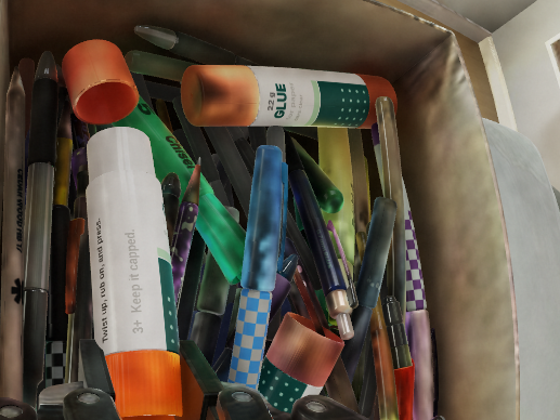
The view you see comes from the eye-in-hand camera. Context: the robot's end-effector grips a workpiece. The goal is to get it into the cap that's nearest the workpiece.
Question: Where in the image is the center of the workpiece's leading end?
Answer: [118, 146]
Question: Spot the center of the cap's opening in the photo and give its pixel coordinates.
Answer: [106, 103]
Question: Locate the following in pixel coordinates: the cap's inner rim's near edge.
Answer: [99, 83]
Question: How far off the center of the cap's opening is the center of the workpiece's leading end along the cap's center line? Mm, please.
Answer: 21.6 mm
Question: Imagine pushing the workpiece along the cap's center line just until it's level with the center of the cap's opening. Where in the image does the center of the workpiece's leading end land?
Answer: [104, 103]
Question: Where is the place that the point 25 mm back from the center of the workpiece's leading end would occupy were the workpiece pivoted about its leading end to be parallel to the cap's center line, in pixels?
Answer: [136, 202]
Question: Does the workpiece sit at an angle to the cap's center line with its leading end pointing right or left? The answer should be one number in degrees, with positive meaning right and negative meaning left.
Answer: 9
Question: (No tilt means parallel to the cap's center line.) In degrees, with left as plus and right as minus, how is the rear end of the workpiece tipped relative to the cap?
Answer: +9°
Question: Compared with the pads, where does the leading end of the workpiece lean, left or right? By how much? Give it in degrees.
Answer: 2 deg left
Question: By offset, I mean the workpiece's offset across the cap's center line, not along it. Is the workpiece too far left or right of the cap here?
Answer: left
